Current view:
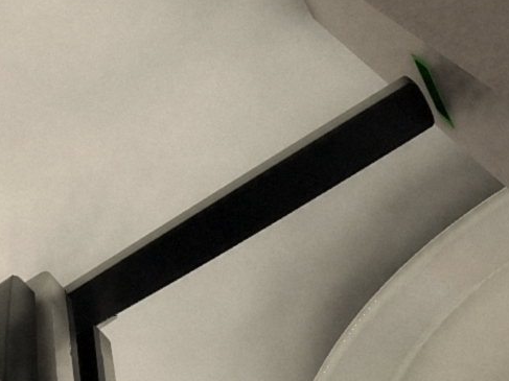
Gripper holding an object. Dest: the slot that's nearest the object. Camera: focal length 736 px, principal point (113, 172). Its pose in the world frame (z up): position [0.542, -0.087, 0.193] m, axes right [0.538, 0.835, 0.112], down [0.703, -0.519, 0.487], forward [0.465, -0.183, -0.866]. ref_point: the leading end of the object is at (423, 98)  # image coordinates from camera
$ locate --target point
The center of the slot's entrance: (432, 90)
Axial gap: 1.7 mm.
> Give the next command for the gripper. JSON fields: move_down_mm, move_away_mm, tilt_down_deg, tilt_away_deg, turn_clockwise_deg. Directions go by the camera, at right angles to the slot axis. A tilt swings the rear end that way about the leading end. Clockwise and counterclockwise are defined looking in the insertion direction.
{"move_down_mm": -0.3, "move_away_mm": -1.6, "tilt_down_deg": 0, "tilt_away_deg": -2, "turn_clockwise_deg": 1}
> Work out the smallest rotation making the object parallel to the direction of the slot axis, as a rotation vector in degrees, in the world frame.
[-1, 0, -1]
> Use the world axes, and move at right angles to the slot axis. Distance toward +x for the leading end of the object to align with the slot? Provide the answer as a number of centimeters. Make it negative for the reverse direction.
-0.12
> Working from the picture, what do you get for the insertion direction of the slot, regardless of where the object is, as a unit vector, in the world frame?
[0.00, 1.00, 0.00]
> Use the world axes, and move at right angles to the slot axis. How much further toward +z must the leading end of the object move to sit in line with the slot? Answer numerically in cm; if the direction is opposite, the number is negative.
+0.11
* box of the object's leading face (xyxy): [407, 71, 438, 124]
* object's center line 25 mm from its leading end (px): (301, 170)
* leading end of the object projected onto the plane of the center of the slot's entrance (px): (431, 93)
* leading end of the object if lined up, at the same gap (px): (423, 95)
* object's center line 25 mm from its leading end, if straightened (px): (301, 169)
